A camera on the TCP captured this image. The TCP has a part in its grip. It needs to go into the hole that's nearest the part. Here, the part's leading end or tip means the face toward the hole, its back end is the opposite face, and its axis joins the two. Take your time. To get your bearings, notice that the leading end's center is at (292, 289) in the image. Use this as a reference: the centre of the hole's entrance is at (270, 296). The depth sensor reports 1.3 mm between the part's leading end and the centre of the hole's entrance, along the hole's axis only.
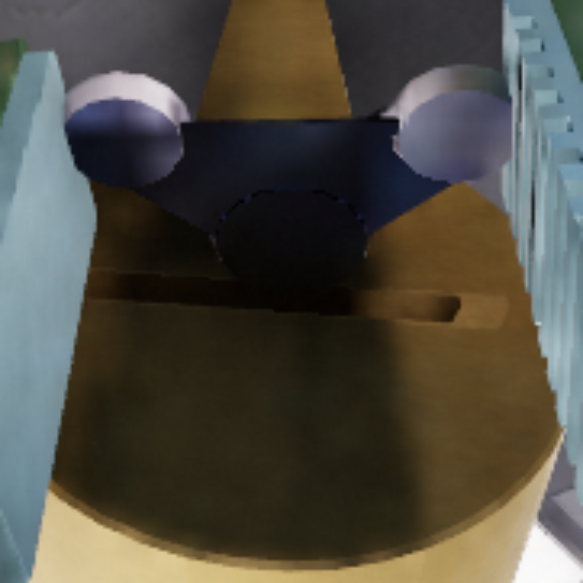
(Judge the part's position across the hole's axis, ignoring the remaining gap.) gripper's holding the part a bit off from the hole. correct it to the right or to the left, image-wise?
to the left
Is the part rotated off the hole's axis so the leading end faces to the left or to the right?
right
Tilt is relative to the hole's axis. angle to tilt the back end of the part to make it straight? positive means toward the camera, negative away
-4.4°
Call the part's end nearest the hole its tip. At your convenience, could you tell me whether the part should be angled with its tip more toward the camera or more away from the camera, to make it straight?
Toward
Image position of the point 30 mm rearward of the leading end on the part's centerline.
(289, 84)
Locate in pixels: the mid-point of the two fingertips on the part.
(289, 117)
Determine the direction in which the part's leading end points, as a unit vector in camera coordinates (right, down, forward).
[0.05, 0.75, 0.65]
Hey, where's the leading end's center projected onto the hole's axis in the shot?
(270, 288)
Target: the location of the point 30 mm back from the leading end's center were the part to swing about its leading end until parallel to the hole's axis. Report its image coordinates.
(315, 72)
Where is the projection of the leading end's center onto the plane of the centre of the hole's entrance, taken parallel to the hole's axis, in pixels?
(291, 297)
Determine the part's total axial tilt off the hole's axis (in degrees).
6.3°
